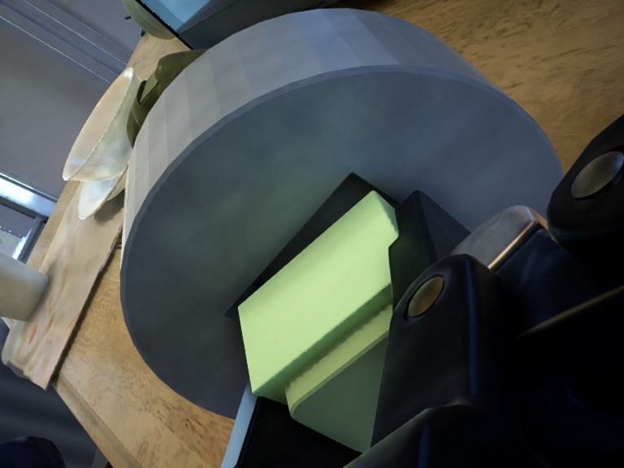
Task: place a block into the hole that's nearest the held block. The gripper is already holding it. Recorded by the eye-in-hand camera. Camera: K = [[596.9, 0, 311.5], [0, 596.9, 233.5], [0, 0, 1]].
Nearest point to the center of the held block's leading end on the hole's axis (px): [364, 304]
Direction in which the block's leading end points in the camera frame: [-0.21, -0.58, 0.79]
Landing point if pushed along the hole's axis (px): [352, 275]
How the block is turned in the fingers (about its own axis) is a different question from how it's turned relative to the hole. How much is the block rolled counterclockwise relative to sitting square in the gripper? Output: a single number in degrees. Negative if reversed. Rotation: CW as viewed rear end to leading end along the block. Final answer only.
-8
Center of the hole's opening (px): [357, 286]
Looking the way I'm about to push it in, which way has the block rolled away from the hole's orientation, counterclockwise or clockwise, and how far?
Clockwise, 8°.
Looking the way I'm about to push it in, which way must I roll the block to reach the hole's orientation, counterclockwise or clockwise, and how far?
Counterclockwise, 8°.
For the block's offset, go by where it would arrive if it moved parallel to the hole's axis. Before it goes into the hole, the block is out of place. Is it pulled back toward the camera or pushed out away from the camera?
Pulled back
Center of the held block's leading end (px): [359, 293]
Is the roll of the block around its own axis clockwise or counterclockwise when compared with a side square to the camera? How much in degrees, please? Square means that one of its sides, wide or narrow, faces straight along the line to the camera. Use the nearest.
23° counterclockwise
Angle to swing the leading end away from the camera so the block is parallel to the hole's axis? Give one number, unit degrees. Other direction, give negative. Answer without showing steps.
0
